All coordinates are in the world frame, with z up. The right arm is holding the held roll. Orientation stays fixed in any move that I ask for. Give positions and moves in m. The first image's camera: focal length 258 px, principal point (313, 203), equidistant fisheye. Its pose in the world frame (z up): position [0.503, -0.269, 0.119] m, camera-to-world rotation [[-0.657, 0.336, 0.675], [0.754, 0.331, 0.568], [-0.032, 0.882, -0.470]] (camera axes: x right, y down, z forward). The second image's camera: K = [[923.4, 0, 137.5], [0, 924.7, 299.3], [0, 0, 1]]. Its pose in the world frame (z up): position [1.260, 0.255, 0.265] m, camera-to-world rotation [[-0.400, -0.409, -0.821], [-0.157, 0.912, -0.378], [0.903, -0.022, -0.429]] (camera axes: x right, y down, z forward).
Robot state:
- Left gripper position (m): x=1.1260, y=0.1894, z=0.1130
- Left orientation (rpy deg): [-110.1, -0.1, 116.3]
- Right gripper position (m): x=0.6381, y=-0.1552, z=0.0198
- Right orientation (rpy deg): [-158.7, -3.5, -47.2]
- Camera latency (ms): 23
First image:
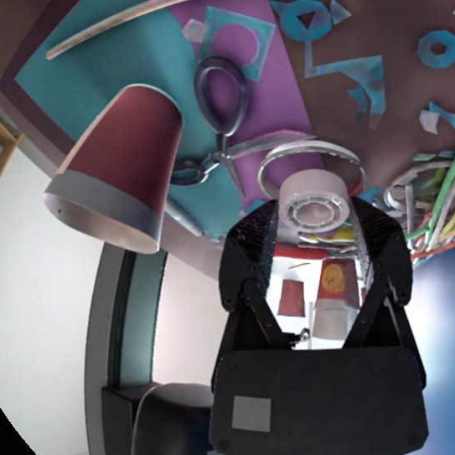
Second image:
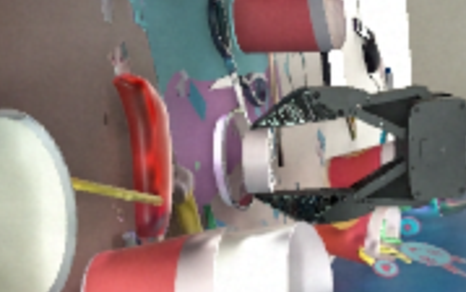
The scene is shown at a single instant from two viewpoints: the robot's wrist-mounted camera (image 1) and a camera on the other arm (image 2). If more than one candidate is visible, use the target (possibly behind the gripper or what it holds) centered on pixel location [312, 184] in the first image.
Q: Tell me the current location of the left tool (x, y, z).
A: x=1.1260, y=0.1894, z=0.1130
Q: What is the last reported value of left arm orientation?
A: [-110.1, -0.1, 116.3]
